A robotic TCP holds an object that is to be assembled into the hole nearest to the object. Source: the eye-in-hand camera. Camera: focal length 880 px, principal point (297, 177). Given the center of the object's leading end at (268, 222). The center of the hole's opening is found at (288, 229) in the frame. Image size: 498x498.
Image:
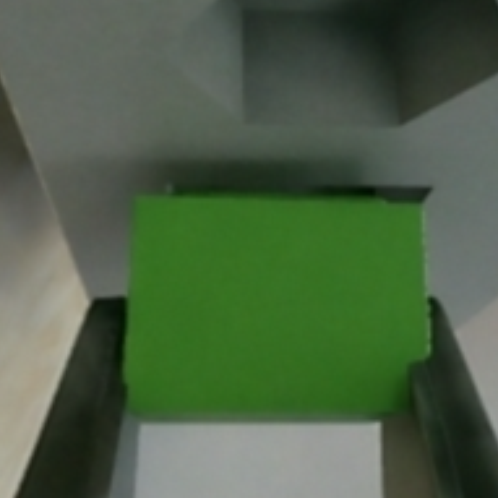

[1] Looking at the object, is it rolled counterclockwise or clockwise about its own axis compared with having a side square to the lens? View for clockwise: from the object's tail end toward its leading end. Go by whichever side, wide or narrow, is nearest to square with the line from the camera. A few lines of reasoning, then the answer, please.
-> Across its leading end, its midline runs from (162, 219) to (371, 225)
Square to the camera, that would run from (163, 222) to (372, 223)
So it's rolled about 5° clockwise
Answer: clockwise
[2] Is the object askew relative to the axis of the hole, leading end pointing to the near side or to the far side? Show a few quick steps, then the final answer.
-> Leading end at (268, 222)
20 mm back along its center line: (267, 385)
If it were straight, that would be at (272, 383)
The difference has a component of 2.4 px to the far side
At about 1.41 px/mm, that's 2.4 / 1.41 = 1.7 mm
Its tail end leans asin(1.7 / 20) = 5° that way, so its leading end points to the near side
Answer: near side
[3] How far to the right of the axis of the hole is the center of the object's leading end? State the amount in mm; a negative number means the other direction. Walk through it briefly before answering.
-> Leading end at (268, 222), hole at (288, 229)
Gap along the axis ≈ 3.4 mm
Pushed straight in, it lands at (267, 197)
Its miss has a component of 19.4 px left
Scale that way ≈ 7.47 px/mm
Offset = 19.4 / 7.47 = 2.6 mm
Answer: -2.6
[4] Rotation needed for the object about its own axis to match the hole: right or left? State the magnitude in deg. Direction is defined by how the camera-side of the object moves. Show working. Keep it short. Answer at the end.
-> Across its leading end, its midline runs from (162, 219) to (371, 225)
Matched to the hole, that would run from (162, 219) to (371, 225)
So it's rolled about 0°
Answer: 0°
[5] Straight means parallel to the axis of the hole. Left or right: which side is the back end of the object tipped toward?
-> Left
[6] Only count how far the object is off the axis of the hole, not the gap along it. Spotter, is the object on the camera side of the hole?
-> Yes
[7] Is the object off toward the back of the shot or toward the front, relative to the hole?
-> Toward the front
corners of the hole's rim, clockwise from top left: (165, 183), (434, 186), (380, 264), (169, 264)
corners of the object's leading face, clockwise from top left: (159, 189), (394, 196), (352, 248), (165, 244)
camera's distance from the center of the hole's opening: 12.4 cm
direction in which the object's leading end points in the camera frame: [0.00, -0.95, 0.30]
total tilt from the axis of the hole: 5°
